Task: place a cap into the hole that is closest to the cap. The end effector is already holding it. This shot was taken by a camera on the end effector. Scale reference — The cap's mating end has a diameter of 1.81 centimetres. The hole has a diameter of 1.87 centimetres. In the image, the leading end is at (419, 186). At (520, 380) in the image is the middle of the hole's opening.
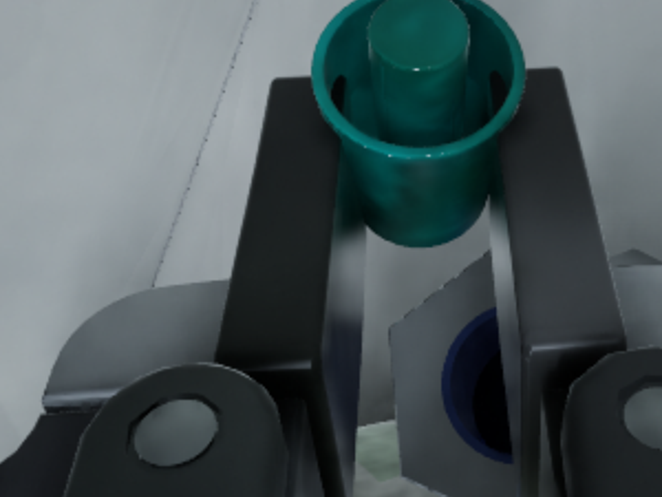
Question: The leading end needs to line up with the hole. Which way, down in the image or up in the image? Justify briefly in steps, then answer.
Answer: Leading end at (419, 186), hole at (520, 380)
Gap along the axis ≈ 29.1 mm
Pushed straight in, it lands at (468, 265)
Its miss has a component of 117.6 px up in the image
Scale that way ≈ 7.3 px/mm
Offset = 117.6 / 7.3 = 16.1 mm
Answer: down

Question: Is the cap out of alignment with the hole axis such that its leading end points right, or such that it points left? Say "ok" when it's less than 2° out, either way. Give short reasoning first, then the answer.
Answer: Leading end at (419, 186)
20 mm back along its center line: (419, 82)
If it were straight, that would be at (369, 104)
The difference has a component of 47.4 px right
At about 10.7 px/mm, that's 47.4 / 10.7 = 4.4 mm
Its rear end leans asin(4.4 / 20) = 13° that way, so its leading end points left
Answer: left

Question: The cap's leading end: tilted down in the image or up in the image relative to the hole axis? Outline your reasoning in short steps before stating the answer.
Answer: Leading end at (419, 186)
20 mm back along its center line: (419, 82)
If it were straight, that would be at (369, 104)
The difference has a component of 20.8 px up in the image
At about 9.78 px/mm, that's 20.8 / 9.78 = 2.1 mm
Its rear end leans asin(2.1 / 20) = 6° that way, so its leading end points down in the image
Answer: down

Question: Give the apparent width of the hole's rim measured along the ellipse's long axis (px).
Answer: 145 px

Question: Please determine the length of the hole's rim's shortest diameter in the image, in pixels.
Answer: 142 px

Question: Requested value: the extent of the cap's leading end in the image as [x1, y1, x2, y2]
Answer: [349, 127, 489, 250]

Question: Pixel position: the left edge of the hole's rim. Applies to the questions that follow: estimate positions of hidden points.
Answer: (450, 383)

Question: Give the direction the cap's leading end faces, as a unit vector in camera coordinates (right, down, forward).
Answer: [-0.04, 0.47, 0.88]

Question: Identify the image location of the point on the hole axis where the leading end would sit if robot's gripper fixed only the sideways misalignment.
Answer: (483, 327)
